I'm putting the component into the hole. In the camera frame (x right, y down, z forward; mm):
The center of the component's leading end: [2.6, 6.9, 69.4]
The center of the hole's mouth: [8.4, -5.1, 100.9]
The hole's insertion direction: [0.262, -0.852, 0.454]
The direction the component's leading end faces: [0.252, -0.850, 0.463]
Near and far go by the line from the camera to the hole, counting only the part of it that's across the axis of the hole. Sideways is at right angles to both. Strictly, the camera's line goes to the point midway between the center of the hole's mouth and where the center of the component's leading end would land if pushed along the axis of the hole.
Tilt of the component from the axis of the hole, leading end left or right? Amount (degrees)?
Left, 1°
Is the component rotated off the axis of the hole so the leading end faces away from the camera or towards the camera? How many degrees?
Away, 1°
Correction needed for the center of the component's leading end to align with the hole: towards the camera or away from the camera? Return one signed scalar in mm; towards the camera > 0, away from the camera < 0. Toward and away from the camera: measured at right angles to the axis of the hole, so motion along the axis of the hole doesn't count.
-22.2
